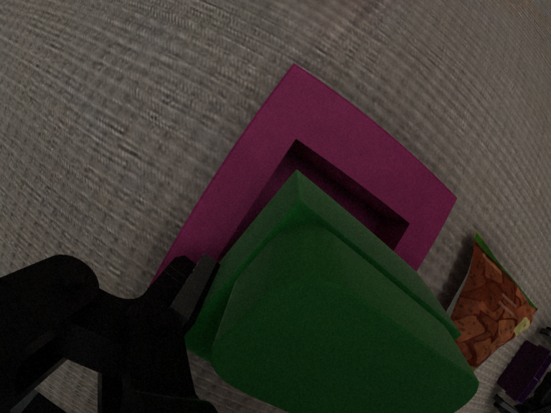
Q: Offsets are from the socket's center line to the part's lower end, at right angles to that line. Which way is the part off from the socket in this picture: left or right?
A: left
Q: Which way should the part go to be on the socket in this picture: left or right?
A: right
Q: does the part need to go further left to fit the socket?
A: no
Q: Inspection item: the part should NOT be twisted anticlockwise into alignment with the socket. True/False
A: False
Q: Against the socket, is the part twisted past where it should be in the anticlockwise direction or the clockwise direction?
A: clockwise
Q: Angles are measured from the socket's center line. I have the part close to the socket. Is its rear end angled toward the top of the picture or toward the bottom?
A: Bottom
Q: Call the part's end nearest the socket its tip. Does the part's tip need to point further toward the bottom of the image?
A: Yes
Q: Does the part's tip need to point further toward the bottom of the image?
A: Yes
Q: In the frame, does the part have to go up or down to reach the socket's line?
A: It has to go up in the frame.
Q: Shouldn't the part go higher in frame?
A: Yes
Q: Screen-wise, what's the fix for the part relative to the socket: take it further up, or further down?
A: Take it further up on the screen.
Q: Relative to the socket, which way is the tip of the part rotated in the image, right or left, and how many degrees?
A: Right, 10 degrees
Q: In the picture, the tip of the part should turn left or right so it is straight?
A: left
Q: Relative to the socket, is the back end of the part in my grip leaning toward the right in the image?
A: No
